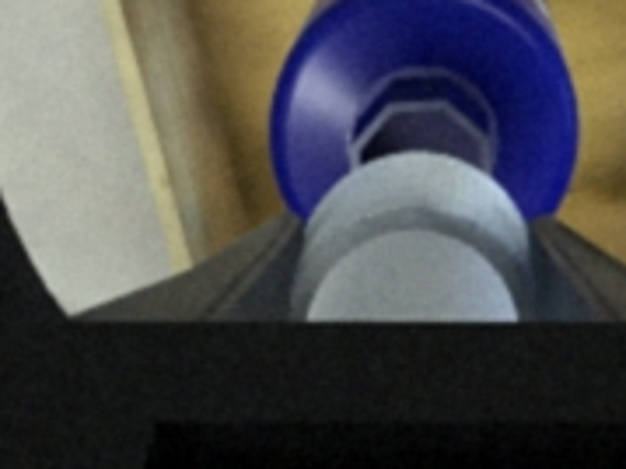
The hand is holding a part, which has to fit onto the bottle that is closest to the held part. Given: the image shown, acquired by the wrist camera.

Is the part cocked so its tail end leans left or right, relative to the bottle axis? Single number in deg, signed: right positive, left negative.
0
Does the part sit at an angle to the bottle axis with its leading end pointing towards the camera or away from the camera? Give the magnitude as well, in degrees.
away, 1°
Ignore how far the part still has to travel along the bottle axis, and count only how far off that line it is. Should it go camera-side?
No.
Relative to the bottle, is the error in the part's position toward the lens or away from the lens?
Toward the lens
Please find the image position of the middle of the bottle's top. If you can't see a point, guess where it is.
[420, 173]
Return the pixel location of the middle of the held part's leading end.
[415, 274]
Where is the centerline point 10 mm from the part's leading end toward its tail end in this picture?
[413, 312]
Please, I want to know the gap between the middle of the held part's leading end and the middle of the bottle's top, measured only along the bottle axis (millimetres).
40.8 mm
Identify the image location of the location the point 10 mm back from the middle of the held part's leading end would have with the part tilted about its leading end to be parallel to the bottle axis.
[413, 313]
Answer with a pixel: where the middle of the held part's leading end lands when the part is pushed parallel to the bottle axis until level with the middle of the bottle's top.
[423, 158]
